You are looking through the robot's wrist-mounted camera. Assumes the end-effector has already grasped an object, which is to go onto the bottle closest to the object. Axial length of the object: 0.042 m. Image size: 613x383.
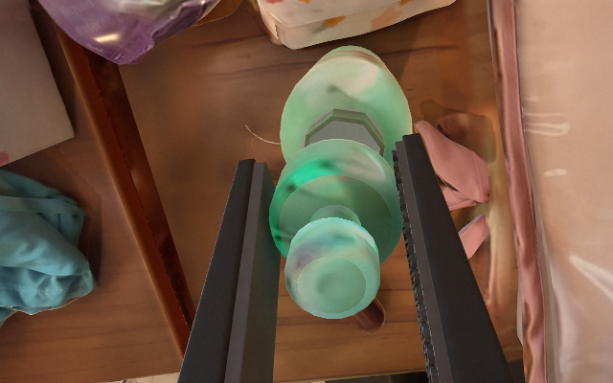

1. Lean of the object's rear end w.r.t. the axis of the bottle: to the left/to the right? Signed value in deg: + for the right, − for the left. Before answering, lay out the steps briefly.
Leading end at [337, 195]
30 mm back along its center line: [333, 253]
If it were straight, that would be at [330, 242]
The difference has a component of 4.0 px to the right
At about 4.55 px/mm, that's 4.0 / 4.55 = 0.9 mm
Its rear end leans asin(0.9 / 30) = 2° that way, so its leading end points to the left
So: 2
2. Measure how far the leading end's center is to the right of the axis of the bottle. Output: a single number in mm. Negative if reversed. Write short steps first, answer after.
Leading end at [337, 195], bottle at [342, 156]
Gap along the axis ≈ 29.1 mm
Pushed straight on, it lands at [340, 166]
Its miss has a component of 0.3 px to the left
Scale that way ≈ 3.01 px/mm
Offset = 0.3 / 3.01 = 0.1 mm
So: -0.1
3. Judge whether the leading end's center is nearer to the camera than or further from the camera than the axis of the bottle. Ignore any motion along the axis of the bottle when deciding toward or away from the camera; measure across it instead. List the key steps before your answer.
Leading end at [337, 195], bottle at [342, 156]
Gap along the axis ≈ 29.1 mm
Pushed straight on, it lands at [340, 166]
Its miss has a component of 9.6 px further from the camera
Scale that way ≈ 2.89 px/mm
Offset = 9.6 / 2.89 = 3.3 mm
So: further
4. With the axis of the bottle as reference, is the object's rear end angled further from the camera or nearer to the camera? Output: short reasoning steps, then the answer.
If it were straight, the object would be seen about 20° from end-on
It's seen about 25° from end-on
Its rear end leans 25 - 20 = 5° further from the camera, so its leading end points nearer to the camera
So: further
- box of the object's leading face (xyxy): [277, 138, 397, 247]
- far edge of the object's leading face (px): [330, 247]
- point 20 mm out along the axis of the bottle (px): [340, 174]
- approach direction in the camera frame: [0.10, -0.33, 0.94]
